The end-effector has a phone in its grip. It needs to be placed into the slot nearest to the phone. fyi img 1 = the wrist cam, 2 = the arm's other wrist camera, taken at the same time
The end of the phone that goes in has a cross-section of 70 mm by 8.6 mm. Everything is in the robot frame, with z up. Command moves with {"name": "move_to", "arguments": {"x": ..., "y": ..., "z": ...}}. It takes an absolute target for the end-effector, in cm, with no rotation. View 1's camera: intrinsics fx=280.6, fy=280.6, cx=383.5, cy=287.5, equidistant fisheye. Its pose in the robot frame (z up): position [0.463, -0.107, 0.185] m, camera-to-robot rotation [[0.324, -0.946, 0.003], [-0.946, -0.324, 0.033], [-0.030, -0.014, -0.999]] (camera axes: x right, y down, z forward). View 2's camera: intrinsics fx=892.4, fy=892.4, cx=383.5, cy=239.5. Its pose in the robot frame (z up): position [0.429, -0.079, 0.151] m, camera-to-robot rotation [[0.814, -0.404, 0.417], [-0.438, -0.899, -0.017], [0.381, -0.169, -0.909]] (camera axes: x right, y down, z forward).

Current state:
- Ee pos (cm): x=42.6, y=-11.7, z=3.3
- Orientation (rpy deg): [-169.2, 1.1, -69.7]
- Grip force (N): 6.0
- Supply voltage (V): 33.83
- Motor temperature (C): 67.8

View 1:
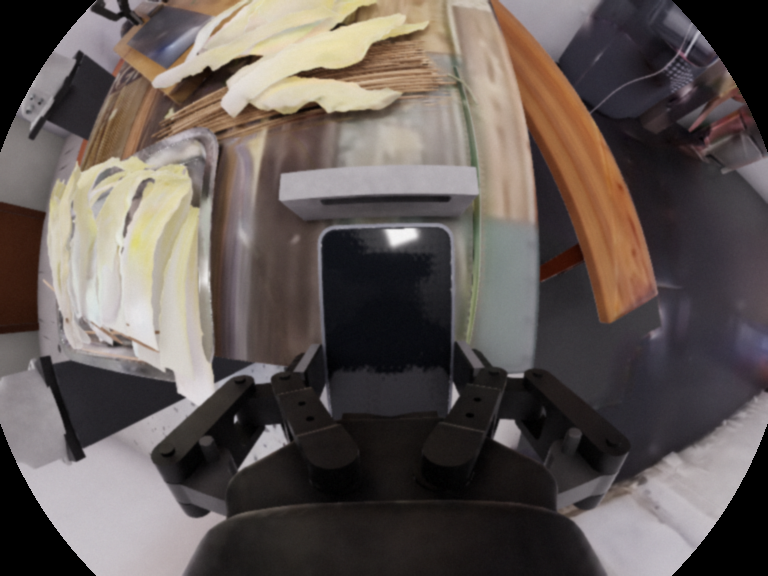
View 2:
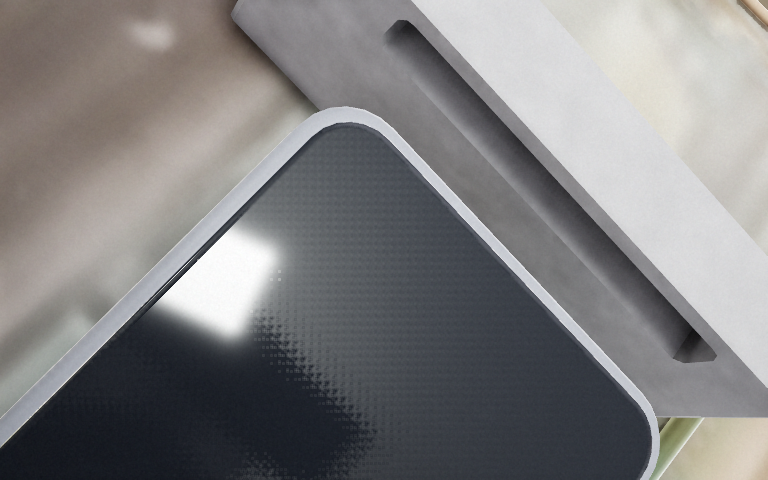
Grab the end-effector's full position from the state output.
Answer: x=42.6, y=-11.7, z=3.3
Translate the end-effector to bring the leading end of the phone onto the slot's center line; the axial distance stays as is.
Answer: {"name": "move_to", "arguments": {"x": 42.6, "y": -11.7, "z": 2.7}}
